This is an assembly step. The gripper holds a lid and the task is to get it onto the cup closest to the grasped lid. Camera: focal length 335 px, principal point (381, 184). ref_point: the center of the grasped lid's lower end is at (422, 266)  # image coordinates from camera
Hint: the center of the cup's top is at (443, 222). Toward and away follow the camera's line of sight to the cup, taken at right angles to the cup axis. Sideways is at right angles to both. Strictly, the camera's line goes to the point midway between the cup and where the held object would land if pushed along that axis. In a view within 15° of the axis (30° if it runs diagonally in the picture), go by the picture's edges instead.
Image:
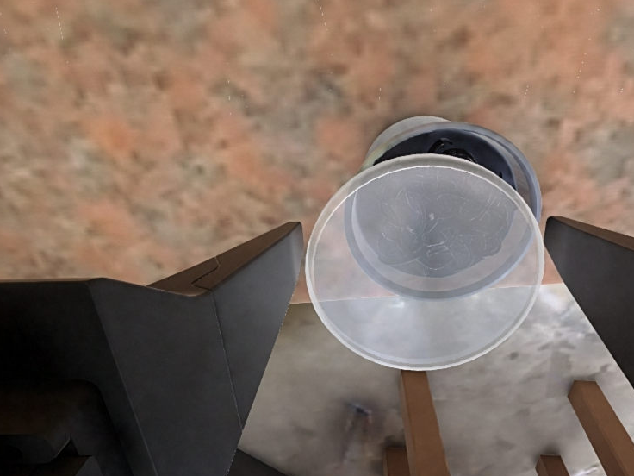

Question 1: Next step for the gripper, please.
Swing the lid's rear end 4.1 degrees away from the viewer, pivoting on its leading end. Shift the lid 12.8 mm to the right and 5.0 mm toward the viewer. Then push it straight on.
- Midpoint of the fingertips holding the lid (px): (421, 234)
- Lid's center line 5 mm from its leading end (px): (424, 274)
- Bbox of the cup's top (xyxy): [344, 122, 542, 302]
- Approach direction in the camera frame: [-0.04, -0.35, 0.94]
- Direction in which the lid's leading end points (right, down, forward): [-0.01, -0.29, 0.96]
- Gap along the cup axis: 16.5 mm
